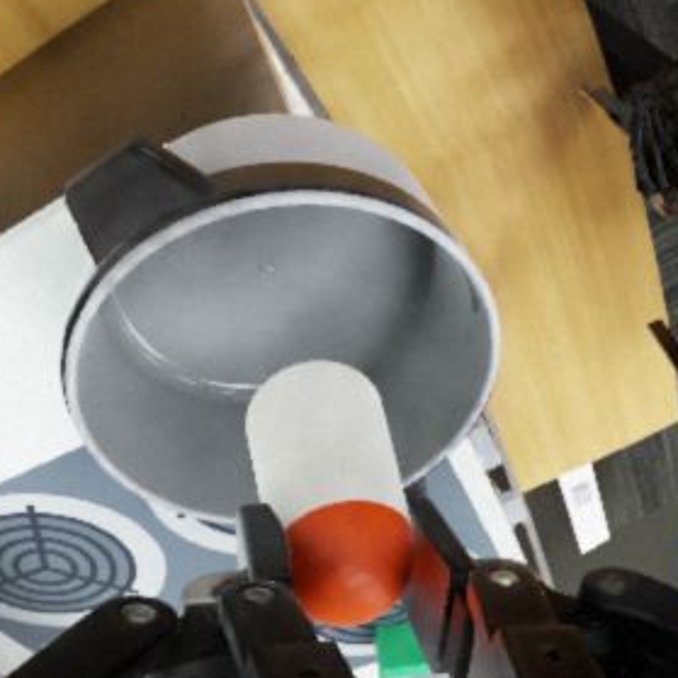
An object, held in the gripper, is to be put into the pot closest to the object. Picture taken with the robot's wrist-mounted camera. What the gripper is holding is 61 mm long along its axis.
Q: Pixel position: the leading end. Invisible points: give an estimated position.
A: (312, 413)
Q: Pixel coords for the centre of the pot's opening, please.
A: (288, 391)
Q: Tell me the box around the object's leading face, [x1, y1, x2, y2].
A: [247, 357, 377, 463]
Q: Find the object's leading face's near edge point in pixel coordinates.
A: (303, 358)
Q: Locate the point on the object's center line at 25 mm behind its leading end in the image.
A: (328, 481)
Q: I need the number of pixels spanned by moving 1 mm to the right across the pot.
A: 3.6
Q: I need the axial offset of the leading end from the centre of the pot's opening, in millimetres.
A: 23.6 mm
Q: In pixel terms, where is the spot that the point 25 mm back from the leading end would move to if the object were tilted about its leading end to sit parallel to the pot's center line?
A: (327, 492)
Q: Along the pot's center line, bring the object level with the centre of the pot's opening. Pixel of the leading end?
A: (300, 349)
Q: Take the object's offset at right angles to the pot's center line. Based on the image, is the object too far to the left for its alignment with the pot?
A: No
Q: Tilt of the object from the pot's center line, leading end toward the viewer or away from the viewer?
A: away
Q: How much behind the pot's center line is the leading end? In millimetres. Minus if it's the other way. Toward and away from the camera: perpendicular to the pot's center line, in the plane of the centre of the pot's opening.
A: -14.5
